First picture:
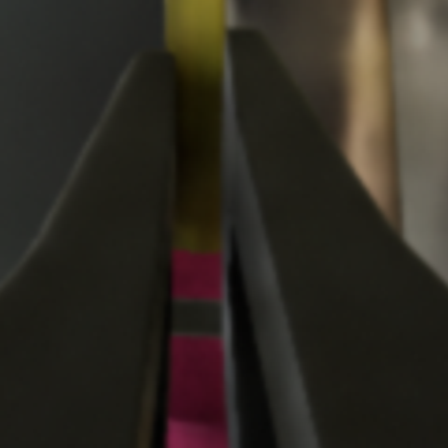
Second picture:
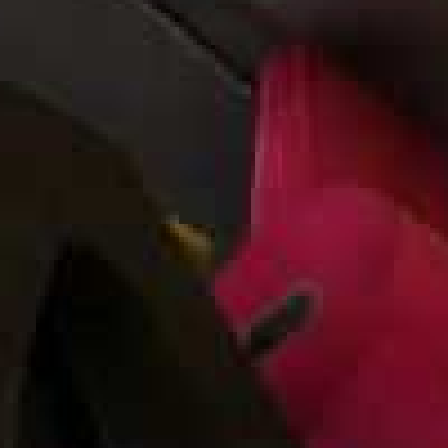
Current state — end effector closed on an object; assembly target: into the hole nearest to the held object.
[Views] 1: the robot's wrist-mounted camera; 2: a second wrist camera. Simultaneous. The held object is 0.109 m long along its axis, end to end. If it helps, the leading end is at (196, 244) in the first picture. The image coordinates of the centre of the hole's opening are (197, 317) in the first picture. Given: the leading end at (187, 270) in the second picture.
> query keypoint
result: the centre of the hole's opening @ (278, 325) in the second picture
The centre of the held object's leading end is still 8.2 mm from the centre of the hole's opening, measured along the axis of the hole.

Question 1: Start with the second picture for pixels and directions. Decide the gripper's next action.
Swing the object's back end 2° away from the camera, pivoting on its leading end. Then slide it straight in.
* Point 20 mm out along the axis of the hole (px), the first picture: (202, 130)
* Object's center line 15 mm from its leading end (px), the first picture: (199, 106)
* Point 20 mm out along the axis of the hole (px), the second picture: (55, 174)
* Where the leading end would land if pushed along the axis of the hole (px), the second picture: (276, 330)
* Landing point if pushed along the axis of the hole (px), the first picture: (194, 318)
